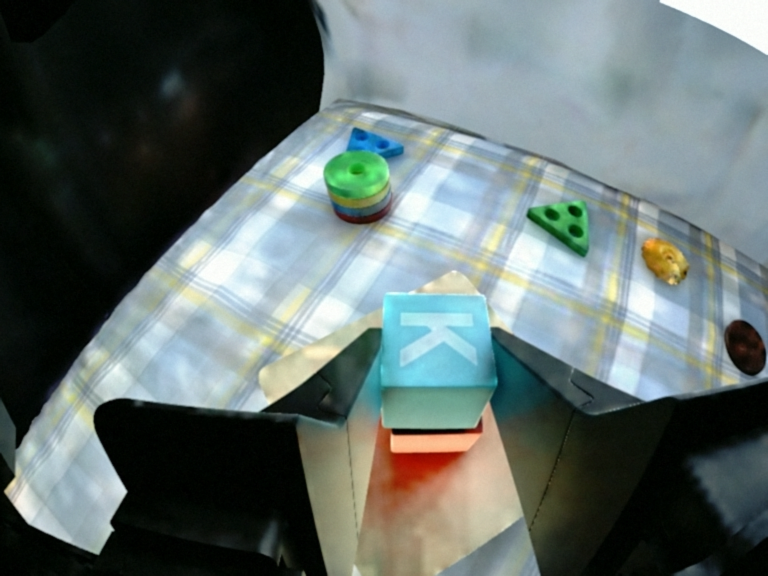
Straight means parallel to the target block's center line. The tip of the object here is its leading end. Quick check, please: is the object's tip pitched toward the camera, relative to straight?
Yes
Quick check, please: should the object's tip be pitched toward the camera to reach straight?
No
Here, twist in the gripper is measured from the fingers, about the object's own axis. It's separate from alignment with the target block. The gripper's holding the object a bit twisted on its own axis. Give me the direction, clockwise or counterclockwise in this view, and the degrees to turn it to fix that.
Counterclockwise, 1.6°
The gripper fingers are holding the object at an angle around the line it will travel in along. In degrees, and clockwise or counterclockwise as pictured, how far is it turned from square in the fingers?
1.6 degrees, clockwise
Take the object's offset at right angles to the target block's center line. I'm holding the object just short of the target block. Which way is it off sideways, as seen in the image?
Left.
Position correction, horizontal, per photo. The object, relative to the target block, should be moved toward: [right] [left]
Right
